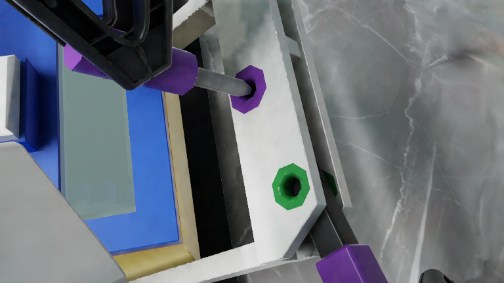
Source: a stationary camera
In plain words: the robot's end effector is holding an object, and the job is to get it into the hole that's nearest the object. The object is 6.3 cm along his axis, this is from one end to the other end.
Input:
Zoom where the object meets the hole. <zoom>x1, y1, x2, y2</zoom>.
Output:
<zoom>160, 10, 280, 130</zoom>
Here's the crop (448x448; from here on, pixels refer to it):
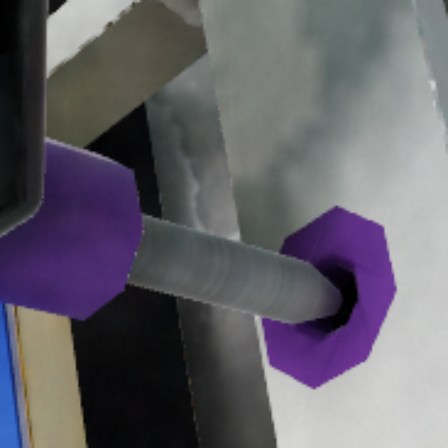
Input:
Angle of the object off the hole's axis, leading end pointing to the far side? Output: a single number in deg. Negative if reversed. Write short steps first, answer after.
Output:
If it were straight, the object would be seen about 45° from end-on
It's seen about 47° from end-on
Its tail end leans 47 - 45 = 2° to the far side, so its leading end points to the near side
Answer: -2
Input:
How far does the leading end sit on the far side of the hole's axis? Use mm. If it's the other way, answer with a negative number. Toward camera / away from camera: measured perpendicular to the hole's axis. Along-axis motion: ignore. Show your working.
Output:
Leading end at (334, 302), hole at (325, 297)
Gap along the axis ≈ 1.1 mm
Pushed straight in, it lands at (342, 305)
Its miss has a component of 18.7 px to the near side
Scale that way ≈ 7.3 px/mm
Offset = 18.7 / 7.3 = 2.6 mm
Answer: -2.6
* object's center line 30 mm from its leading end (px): (76, 233)
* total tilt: 4°
